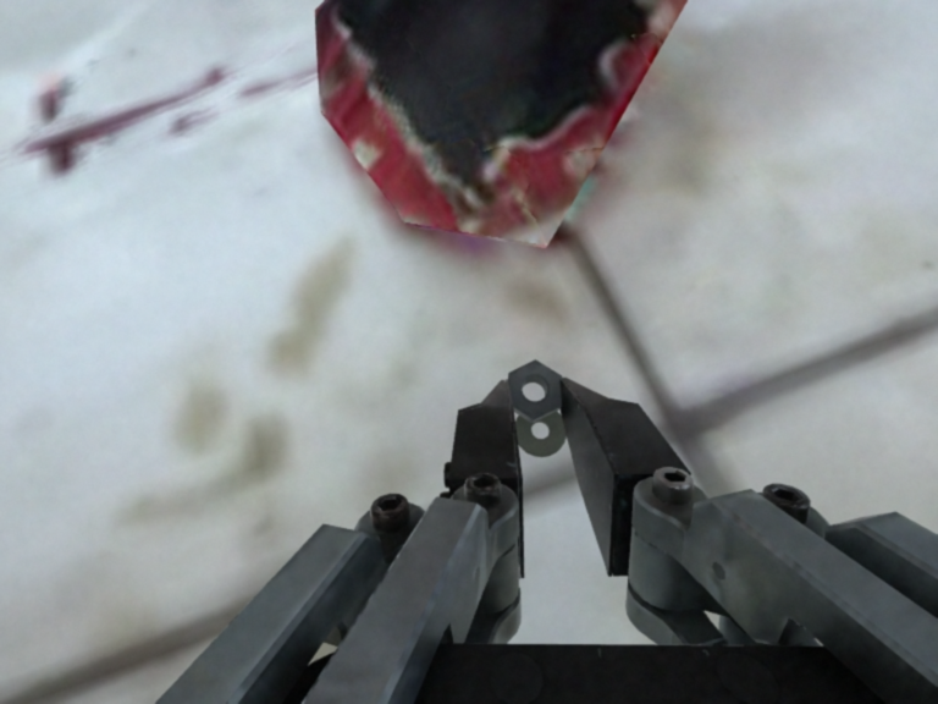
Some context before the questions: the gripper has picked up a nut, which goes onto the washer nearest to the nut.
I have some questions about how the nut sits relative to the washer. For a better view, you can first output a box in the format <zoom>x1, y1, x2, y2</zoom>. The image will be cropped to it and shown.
<zoom>430, 300, 620, 490</zoom>
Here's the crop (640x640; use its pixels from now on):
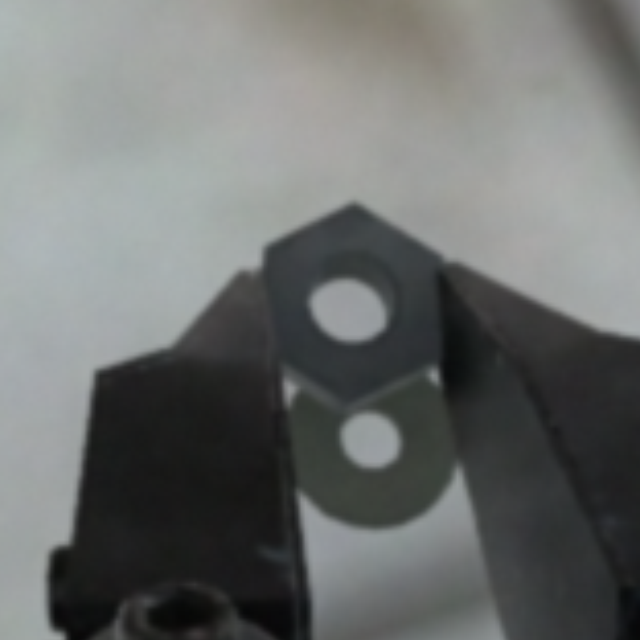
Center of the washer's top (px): (371, 437)
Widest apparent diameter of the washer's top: 180 px
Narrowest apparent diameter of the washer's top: 171 px
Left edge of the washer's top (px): (282, 438)
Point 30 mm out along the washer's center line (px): (411, 353)
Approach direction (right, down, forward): [0.06, 0.36, 0.93]
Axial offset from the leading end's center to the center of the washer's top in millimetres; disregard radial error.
Hard to tell from nearly end-on: probably 0 to 11 mm. A side view would help.
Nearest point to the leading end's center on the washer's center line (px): (380, 418)
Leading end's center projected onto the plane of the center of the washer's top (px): (338, 343)
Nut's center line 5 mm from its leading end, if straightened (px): (349, 303)
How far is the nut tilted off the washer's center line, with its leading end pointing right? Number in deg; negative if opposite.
0.3
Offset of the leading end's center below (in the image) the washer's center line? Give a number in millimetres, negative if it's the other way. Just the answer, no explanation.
-8.8
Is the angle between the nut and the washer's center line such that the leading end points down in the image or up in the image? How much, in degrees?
3.7 degrees up
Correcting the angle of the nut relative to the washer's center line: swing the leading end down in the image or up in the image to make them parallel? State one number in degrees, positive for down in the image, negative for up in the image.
3.7
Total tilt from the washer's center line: 3.7 degrees
